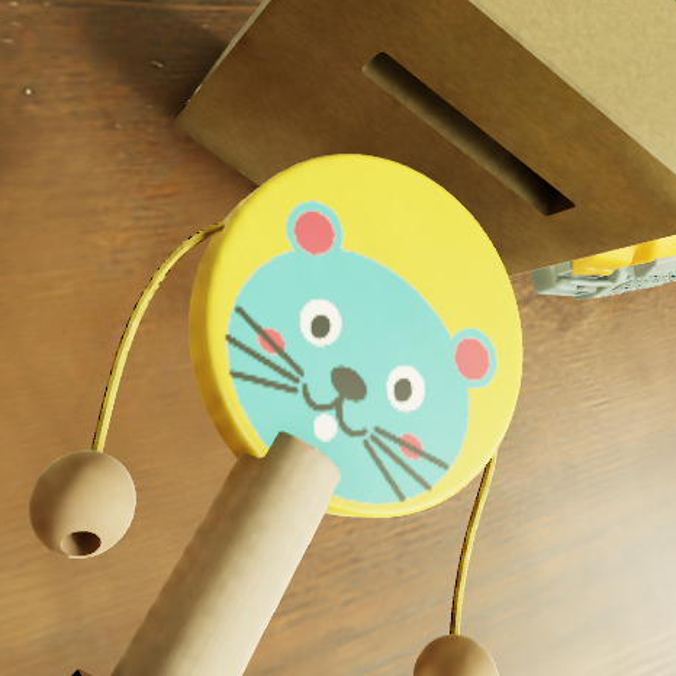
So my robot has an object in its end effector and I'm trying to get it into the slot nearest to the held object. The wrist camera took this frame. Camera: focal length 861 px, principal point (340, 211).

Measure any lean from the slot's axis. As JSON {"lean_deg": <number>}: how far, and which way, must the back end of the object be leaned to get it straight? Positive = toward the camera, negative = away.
{"lean_deg": -6}
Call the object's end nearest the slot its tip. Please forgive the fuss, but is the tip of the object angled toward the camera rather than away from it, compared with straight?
No
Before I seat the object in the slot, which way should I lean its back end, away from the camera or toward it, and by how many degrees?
Away from the camera, by 6 degrees.
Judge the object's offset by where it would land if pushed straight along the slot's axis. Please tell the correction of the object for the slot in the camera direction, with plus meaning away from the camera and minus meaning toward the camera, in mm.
+2.4 mm
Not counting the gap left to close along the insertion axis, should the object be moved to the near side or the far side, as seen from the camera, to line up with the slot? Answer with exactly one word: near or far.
far
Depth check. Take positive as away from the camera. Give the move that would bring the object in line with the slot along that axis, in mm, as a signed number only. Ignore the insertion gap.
+2.4
